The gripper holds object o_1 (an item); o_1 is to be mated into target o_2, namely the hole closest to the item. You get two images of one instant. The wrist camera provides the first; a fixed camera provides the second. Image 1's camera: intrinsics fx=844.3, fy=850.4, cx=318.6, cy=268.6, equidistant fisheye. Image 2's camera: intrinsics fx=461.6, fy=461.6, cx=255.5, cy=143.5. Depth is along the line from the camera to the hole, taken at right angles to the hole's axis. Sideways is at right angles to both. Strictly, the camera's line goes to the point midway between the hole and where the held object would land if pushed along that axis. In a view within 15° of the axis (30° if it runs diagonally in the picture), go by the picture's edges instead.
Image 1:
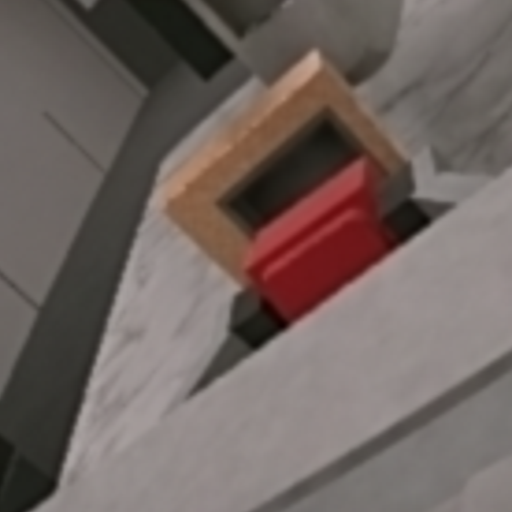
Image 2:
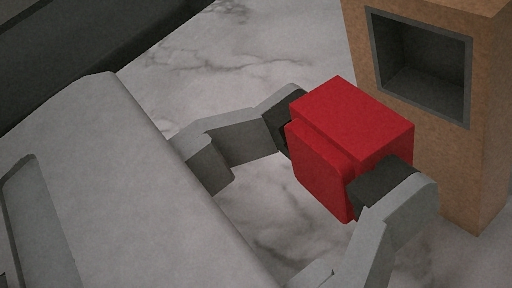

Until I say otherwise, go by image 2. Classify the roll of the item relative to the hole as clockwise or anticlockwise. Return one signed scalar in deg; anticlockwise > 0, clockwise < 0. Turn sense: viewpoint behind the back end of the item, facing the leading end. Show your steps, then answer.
Across its leading end, its midline runs from (341, 111) to (413, 163)
Matched to the hole, that would run from (341, 112) to (413, 162)
So it's rolled about 2° clockwise
Answer: -2

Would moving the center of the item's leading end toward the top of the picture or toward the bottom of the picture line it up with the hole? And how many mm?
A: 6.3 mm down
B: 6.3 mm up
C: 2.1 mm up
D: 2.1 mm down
B

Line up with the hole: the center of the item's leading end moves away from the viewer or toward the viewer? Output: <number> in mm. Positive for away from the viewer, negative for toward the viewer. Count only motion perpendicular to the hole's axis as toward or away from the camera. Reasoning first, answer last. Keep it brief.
Image 2: leading end at (374, 135), hole at (417, 68)
Image 1: leading end at (354, 247), hole at (319, 207)
Let g be the gap along the axis, d the offset away from image 2's camera, and s the offset downward in image 2
s ≈ 6.3 mm
In image 2 it looks 22.8 mm out along the axis: 0.81 g + 0.59 d - 0.01 s = 22.8
In image 1 it looks 10.1 mm out along the axis: 0.38 g + 0.92 d + 0.03 s = 10.1
Solving: g = 29.1 mm, d = -1.3 mm
Answer: 1.3

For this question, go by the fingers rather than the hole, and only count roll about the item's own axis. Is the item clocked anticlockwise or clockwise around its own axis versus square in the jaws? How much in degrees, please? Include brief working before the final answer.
Across its leading end, its midline runs from (341, 111) to (413, 163)
Square in the fingers, that would run from (341, 112) to (413, 161)
So it's rolled about 2° clockwise
Answer: 2° clockwise
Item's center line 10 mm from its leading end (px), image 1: (351, 266)
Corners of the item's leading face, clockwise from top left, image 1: (256, 233), (366, 153), (451, 261), (342, 332)
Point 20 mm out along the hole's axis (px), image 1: (324, 239)
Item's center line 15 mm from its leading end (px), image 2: (337, 160)
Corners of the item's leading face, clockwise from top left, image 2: (337, 73), (415, 124), (411, 196), (344, 143)
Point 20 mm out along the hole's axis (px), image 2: (378, 104)
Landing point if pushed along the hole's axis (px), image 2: (432, 79)
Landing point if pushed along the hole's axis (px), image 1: (343, 199)

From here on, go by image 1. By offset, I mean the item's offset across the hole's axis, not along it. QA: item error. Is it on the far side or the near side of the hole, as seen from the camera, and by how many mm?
Near side, 0.9 mm

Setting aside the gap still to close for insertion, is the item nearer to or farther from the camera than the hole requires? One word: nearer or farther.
nearer
